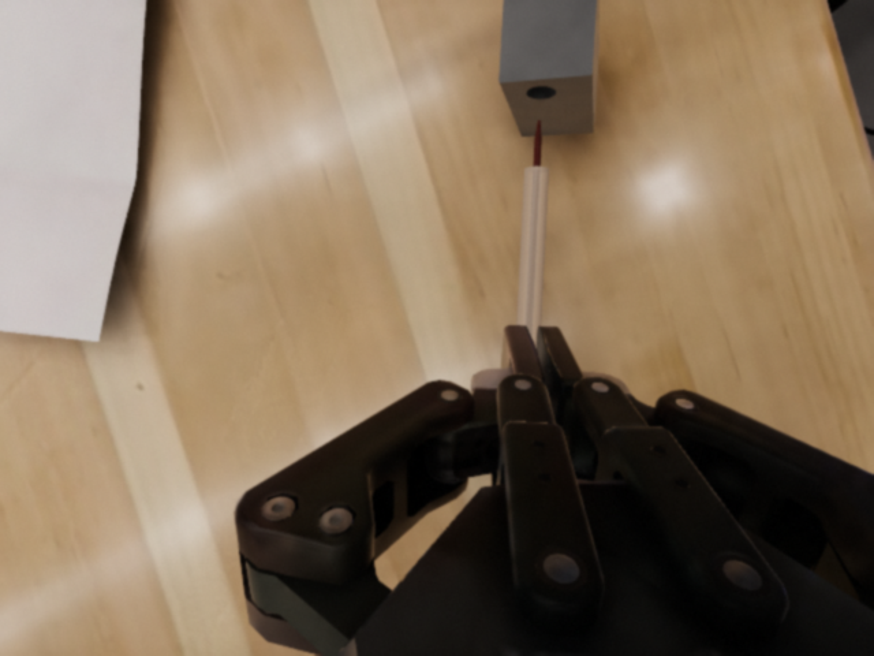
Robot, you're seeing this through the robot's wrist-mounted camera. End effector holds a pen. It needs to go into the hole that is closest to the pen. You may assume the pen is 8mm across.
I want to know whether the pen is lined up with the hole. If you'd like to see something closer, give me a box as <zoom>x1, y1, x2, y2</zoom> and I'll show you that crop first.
<zoom>450, 70, 620, 240</zoom>
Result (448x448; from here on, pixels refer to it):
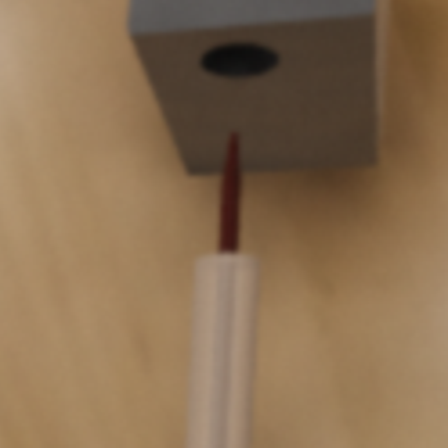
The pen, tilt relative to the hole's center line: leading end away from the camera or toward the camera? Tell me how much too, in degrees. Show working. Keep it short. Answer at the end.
If it were straight, the pen would be seen about 69° from end-on
It's seen about 69° from end-on
Its back end leans 69 - 69 = 0°
Answer: 0 degrees
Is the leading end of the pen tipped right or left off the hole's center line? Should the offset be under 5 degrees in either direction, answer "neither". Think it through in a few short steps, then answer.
Leading end at [234, 133]
30 mm back along its center line: [221, 374]
If it were straight, that would be at [219, 374]
The difference has a component of 2.0 px right
At about 8.17 px/mm, that's 2.0 / 8.17 = 0.2 mm
Its back end leans asin(0.2 / 30) = 0° that way
Answer: neither
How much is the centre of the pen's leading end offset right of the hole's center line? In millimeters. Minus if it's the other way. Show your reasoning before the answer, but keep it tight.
Leading end at [234, 133], hole at [239, 60]
Gap along the axis ≈ 9.7 mm
Pushed straight in, it lands at [238, 55]
Its miss has a component of 0.8 px left
Scale that way ≈ 8.19 px/mm
Offset = 0.8 / 8.19 = 0.1 mm
Answer: -0.1
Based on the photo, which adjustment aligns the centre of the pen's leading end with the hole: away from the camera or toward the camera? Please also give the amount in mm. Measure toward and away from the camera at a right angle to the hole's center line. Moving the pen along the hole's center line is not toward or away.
1.6 mm away
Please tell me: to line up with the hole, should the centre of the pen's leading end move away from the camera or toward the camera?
away
